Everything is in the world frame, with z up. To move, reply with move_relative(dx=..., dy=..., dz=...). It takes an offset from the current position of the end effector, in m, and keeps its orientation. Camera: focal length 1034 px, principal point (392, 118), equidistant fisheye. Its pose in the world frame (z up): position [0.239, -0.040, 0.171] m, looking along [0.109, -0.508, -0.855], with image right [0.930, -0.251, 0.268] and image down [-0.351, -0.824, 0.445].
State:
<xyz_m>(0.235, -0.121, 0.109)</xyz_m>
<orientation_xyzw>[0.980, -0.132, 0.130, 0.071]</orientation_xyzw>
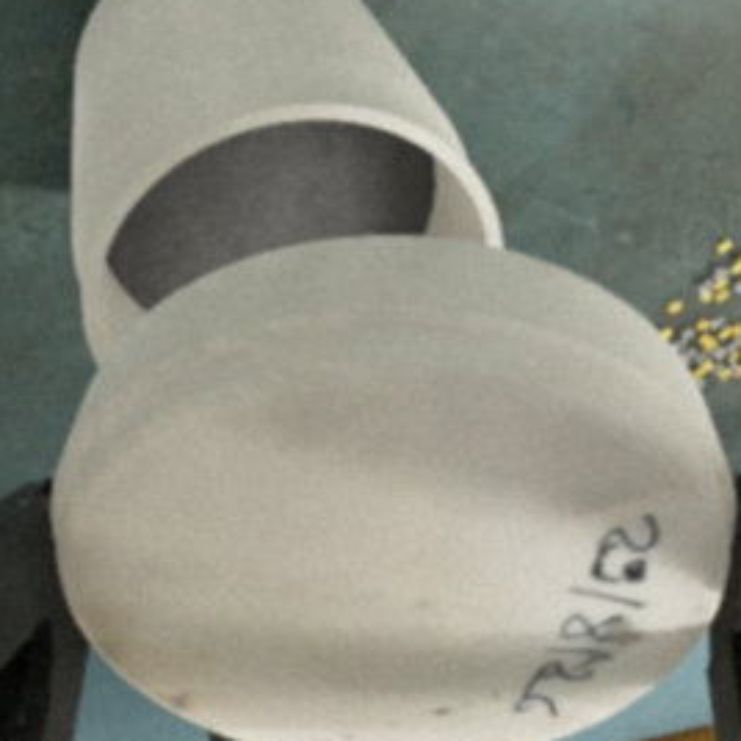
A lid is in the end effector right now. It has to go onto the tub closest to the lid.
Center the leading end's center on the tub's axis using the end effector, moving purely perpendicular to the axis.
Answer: move_relative(dx=-0.003, dy=0.001, dz=0.000)
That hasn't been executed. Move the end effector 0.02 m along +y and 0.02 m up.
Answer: move_relative(dx=0.000, dy=0.020, dz=0.020)
